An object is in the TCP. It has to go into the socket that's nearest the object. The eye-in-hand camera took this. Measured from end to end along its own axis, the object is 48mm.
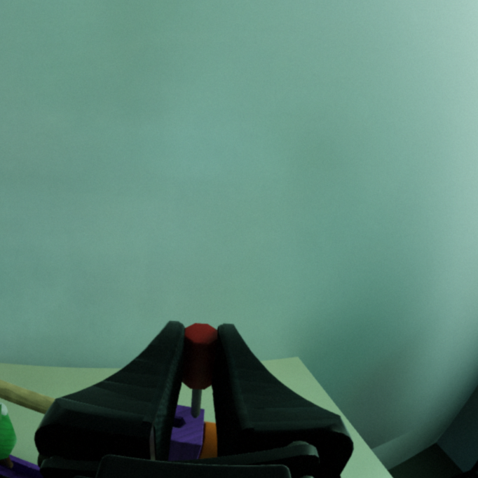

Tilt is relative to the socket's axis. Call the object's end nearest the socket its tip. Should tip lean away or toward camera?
toward
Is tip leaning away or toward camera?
away
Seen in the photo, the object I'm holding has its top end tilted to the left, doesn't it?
Yes
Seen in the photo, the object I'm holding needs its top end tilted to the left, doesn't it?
No
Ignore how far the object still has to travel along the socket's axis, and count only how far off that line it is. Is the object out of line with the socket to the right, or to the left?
right
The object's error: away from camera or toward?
Away from the camera.
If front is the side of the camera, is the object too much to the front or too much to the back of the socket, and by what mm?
Too much to the back, 3 mm.
